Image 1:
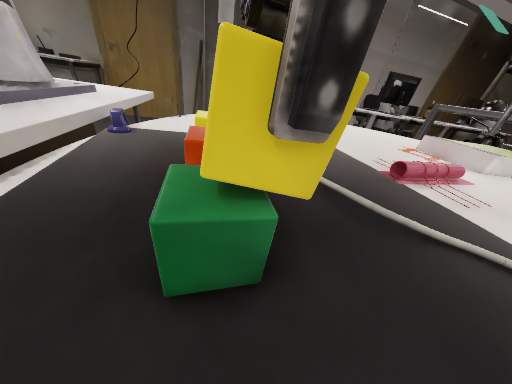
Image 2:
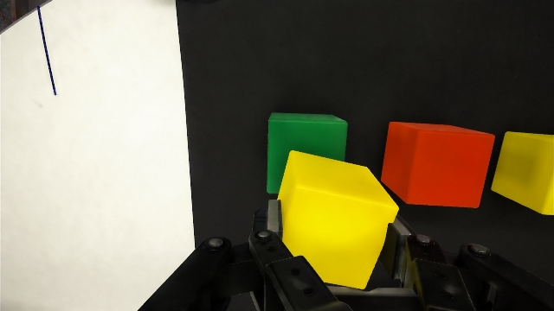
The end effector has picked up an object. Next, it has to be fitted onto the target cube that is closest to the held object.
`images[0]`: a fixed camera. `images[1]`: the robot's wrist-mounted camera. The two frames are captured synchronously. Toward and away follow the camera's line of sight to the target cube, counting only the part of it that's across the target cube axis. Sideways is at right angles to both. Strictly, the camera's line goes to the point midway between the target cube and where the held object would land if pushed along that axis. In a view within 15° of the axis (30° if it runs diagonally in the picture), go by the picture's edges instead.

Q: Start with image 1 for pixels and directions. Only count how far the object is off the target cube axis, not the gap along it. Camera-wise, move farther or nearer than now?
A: Nearer
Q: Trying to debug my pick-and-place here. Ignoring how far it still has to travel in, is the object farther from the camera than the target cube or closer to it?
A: Farther
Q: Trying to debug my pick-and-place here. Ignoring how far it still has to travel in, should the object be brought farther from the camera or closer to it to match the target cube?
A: Closer
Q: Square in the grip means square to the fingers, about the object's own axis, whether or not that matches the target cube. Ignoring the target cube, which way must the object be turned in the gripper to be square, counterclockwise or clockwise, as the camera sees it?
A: It must be turned counterclockwise in the gripper.
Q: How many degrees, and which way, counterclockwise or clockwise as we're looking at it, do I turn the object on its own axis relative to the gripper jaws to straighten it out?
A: 11.4 degrees counterclockwise
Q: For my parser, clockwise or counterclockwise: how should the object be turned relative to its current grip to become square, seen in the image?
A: counterclockwise
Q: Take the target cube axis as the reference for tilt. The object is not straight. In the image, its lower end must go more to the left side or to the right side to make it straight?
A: right
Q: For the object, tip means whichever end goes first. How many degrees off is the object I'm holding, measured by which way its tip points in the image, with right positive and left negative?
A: -6.2°
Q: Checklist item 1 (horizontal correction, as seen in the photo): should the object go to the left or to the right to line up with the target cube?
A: Left
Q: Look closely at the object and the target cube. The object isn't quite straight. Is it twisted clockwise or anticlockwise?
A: clockwise
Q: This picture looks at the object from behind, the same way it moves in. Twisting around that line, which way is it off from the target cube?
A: Clockwise.
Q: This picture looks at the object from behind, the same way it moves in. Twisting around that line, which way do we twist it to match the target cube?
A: Counterclockwise.
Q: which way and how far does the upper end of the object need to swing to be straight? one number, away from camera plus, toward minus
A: -2.1°
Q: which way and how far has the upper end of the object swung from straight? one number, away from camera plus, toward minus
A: +2.1°
